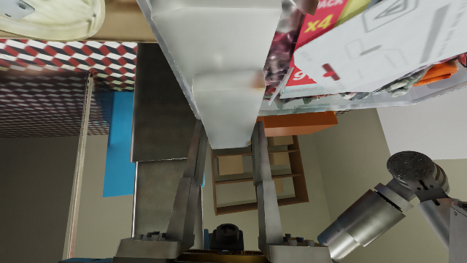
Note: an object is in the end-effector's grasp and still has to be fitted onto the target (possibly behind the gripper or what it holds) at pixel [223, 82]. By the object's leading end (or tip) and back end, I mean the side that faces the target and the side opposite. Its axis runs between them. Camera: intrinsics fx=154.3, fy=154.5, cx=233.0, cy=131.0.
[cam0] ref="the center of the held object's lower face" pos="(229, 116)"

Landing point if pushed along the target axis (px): (228, 103)
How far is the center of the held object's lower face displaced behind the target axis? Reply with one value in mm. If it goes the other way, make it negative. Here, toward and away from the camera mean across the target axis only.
+30.1
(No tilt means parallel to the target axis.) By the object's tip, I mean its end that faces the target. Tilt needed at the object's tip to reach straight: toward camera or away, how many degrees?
Toward, 12.0°
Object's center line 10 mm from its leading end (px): (230, 128)
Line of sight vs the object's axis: 59.4°
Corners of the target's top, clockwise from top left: (143, 9), (287, 1), (251, 107), (201, 111)
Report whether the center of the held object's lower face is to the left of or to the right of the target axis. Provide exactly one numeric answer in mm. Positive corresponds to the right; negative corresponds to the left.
+1.9
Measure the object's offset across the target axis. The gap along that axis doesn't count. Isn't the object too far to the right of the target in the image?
Yes
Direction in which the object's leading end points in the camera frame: [-0.07, -0.91, 0.42]
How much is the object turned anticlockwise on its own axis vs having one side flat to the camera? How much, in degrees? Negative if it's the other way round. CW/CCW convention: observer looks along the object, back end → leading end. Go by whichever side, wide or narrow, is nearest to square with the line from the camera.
-1.6
